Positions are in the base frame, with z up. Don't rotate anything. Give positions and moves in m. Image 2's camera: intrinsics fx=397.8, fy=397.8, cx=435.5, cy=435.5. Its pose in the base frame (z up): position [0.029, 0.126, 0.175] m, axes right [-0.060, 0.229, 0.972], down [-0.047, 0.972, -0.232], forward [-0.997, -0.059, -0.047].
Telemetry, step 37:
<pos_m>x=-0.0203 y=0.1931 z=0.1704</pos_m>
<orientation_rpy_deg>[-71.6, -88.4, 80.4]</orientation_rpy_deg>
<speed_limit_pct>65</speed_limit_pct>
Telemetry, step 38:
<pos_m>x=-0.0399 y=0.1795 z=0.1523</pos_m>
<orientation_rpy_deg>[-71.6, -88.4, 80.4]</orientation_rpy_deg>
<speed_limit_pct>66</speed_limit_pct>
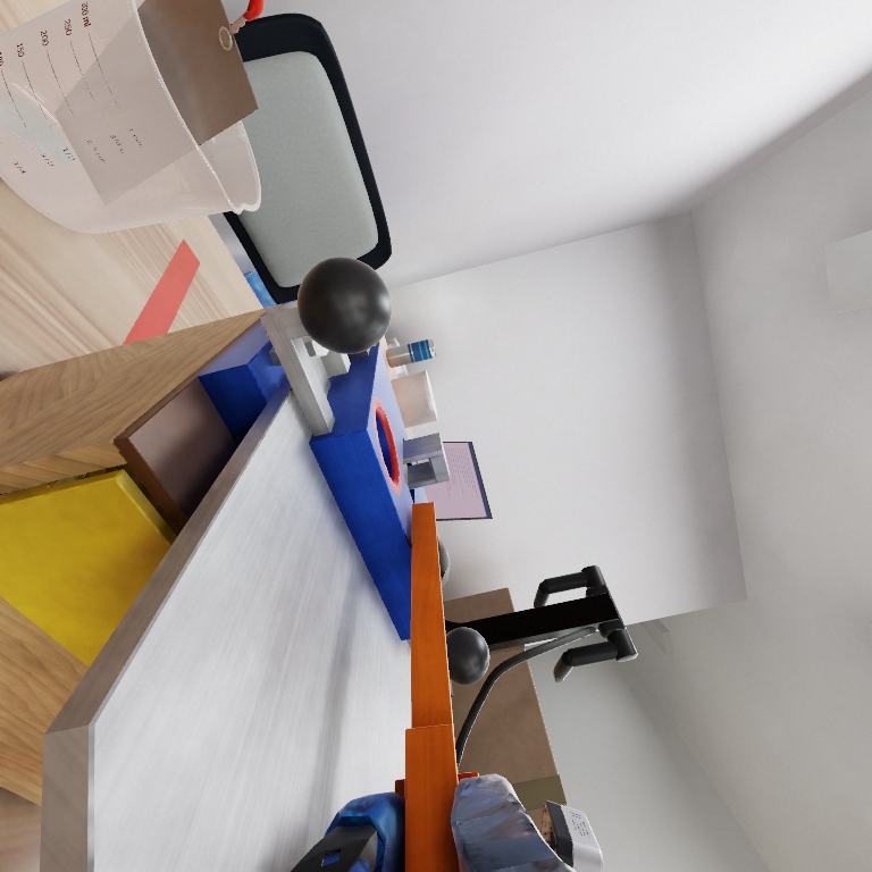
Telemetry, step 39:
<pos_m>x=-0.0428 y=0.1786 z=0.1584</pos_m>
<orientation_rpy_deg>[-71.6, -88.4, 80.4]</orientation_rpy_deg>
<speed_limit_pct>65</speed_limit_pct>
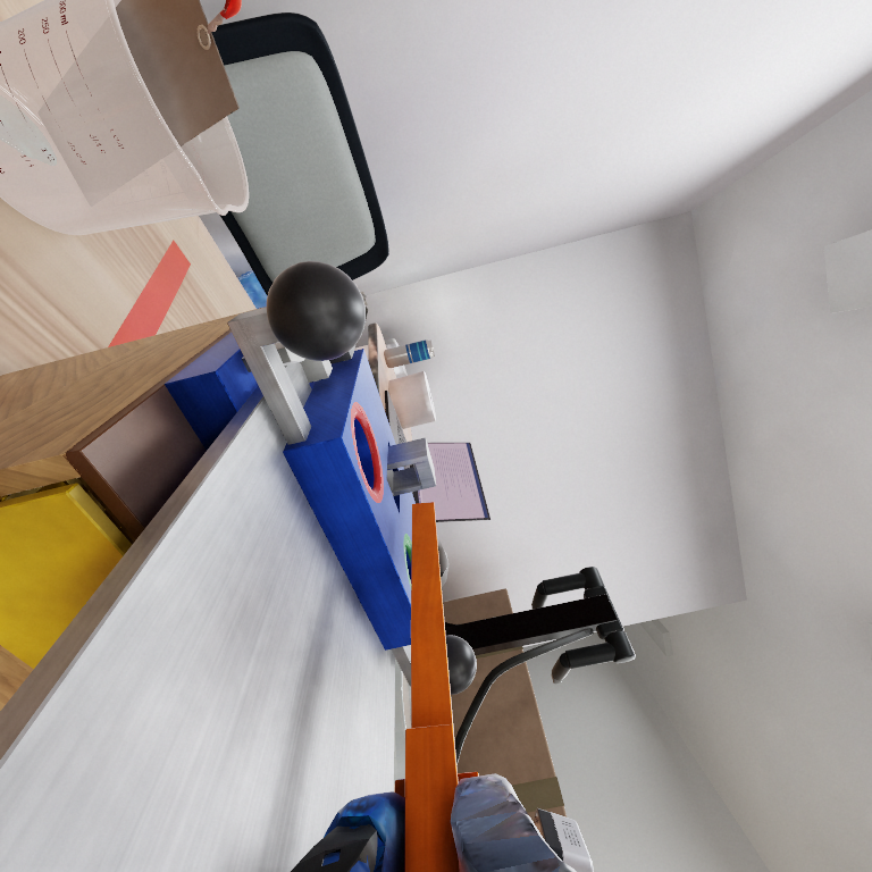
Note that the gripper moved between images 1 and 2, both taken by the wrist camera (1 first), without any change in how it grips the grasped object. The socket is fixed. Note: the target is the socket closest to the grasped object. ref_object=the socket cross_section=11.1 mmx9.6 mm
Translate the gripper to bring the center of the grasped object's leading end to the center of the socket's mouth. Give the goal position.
x=-0.0586 y=0.1668 z=0.1511
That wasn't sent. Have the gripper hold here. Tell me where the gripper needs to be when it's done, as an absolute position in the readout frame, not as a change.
x=-0.0428 y=0.1786 z=0.1584
